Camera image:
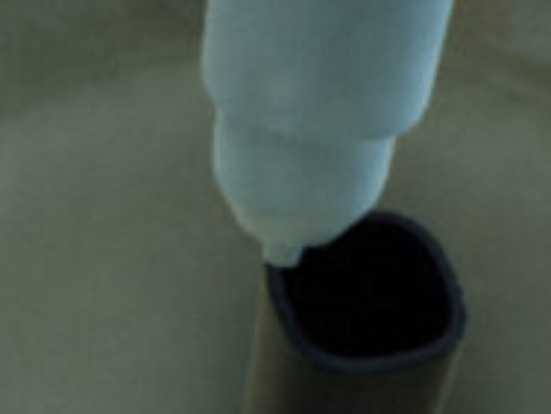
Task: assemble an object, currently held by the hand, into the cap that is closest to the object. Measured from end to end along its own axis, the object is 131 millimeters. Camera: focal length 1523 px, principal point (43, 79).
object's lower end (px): (280, 257)
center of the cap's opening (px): (364, 288)
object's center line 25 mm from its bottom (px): (315, 59)
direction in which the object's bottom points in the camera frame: [0.00, 0.72, 0.70]
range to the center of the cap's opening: 14.8 cm
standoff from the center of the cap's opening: 5.3 mm
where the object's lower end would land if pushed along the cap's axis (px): (276, 290)

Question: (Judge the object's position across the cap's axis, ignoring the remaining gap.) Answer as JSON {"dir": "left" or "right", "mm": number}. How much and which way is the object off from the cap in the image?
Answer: {"dir": "left", "mm": 8.0}

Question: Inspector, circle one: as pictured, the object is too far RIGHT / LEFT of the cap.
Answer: Left

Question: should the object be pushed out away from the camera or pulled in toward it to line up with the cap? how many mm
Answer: pushed out away from the camera, 2.3 mm

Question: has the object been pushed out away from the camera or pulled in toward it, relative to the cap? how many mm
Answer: pulled in toward the camera, 2.3 mm

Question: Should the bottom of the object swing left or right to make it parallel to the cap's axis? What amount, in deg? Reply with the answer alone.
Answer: right, 1°

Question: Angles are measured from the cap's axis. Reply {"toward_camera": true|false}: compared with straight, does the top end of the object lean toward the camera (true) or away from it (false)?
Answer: {"toward_camera": false}
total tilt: 5°
